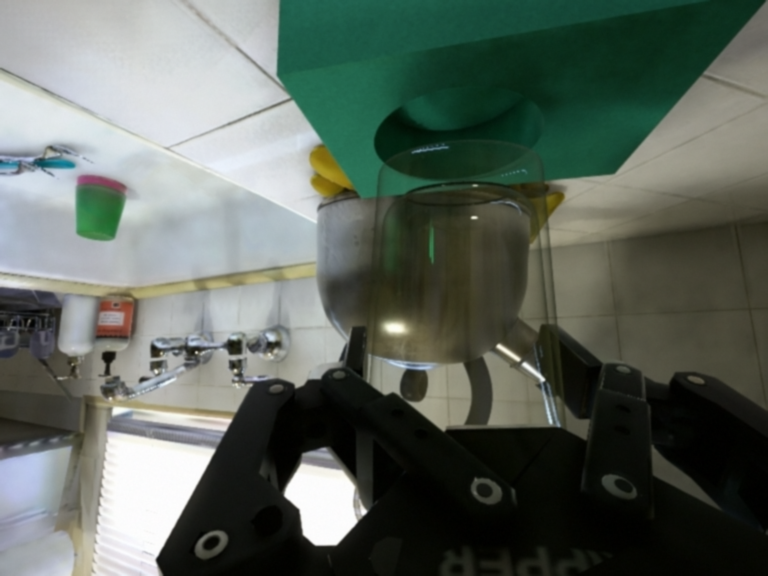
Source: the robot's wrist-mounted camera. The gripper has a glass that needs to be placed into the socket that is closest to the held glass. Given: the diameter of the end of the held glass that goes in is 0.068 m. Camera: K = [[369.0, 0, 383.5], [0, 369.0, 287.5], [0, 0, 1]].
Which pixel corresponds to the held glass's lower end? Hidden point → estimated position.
(456, 164)
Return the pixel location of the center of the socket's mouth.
(455, 143)
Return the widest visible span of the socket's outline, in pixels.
171 px
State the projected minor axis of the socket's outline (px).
90 px
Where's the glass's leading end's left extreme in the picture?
(383, 169)
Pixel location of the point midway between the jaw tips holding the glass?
(448, 336)
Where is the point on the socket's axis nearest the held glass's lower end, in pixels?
(456, 175)
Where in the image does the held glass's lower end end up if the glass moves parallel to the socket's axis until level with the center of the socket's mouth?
(455, 130)
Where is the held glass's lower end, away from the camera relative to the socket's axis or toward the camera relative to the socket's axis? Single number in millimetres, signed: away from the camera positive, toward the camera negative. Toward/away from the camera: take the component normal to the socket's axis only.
-9.9
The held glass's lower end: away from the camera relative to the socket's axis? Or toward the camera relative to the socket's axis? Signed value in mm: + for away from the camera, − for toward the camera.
-9.9
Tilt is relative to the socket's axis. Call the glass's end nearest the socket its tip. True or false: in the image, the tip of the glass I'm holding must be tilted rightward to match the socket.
False
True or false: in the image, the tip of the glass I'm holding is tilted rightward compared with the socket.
True
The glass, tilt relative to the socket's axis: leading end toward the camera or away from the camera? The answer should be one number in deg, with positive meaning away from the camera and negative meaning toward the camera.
-11
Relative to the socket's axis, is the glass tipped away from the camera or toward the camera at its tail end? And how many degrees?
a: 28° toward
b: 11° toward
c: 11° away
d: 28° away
c
